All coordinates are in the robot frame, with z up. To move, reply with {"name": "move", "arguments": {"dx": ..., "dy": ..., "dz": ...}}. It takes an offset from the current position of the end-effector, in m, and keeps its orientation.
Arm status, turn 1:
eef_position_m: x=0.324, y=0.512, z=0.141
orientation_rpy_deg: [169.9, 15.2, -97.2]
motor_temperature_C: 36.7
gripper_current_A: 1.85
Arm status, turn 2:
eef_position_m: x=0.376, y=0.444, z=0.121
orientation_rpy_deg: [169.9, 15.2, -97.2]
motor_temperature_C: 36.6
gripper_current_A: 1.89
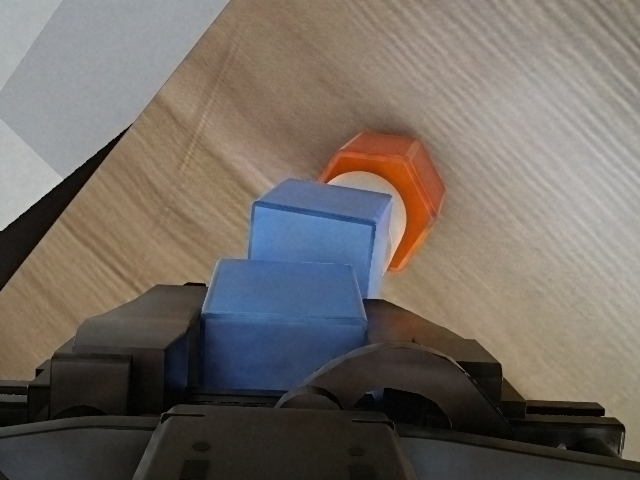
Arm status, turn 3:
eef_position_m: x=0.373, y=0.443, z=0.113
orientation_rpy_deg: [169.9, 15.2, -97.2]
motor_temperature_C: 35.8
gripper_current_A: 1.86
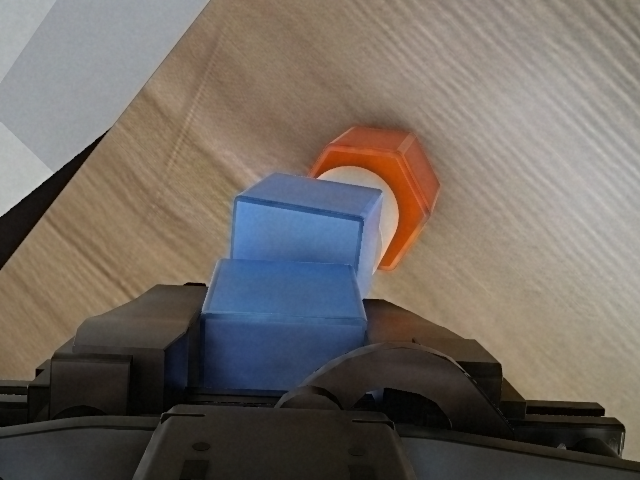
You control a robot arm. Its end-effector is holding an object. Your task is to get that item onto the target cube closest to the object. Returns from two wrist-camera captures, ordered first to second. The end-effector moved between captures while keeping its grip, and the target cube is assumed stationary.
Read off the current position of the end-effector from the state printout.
x=0.373, y=0.443, z=0.113
